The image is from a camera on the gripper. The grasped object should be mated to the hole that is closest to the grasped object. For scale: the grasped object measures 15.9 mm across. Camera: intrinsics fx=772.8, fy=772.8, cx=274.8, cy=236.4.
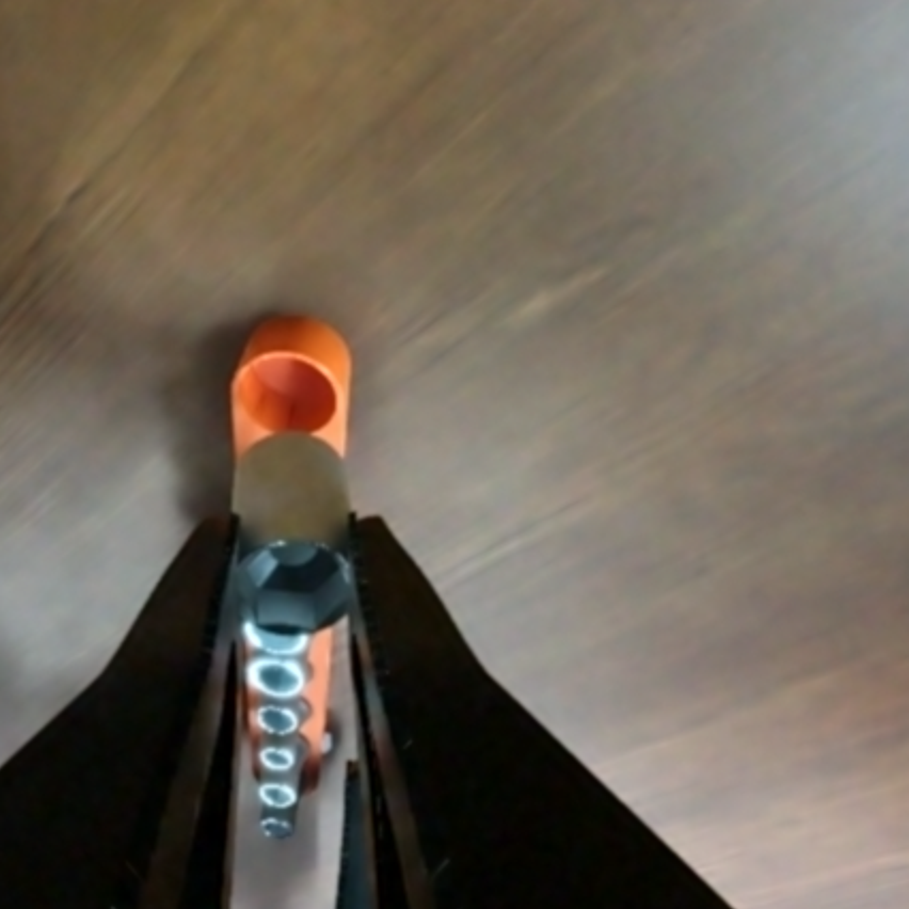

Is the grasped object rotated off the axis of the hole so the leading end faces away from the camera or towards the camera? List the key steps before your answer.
Leading end at [290, 475]
20 mm back along its center line: [294, 586]
If it were straight, that would be at [263, 595]
The difference has a component of 14.1 px towards the camera
At about 5.68 px/mm, that's 14.1 / 5.68 = 2.5 mm
Its rear end leans asin(2.5 / 20) = 7° that way, so its leading end points away from the camera
Answer: Away

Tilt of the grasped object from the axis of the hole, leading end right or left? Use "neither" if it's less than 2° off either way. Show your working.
Leading end at [290, 475]
20 mm back along its center line: [294, 586]
If it were straight, that would be at [263, 595]
The difference has a component of 27.6 px right
At about 8.52 px/mm, that's 27.6 / 8.52 = 3.2 mm
Its rear end leans asin(3.2 / 20) = 9° that way, so its leading end points left
Answer: Left

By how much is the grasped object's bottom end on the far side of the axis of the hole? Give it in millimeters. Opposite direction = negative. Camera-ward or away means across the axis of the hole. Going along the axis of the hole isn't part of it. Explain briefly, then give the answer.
Leading end at [290, 475], hole at [287, 397]
Gap along the axis ≈ 17.7 mm
Pushed straight in, it lands at [308, 397]
Its miss has a component of 5.5 px towards the camera
Scale that way ≈ 4.87 px/mm
Offset = 5.5 / 4.87 = 1.1 mm
Answer: -1.1
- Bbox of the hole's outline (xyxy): [239, 356, 336, 435]
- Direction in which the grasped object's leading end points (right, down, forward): [0.00, -0.37, 0.93]
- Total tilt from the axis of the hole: 12°
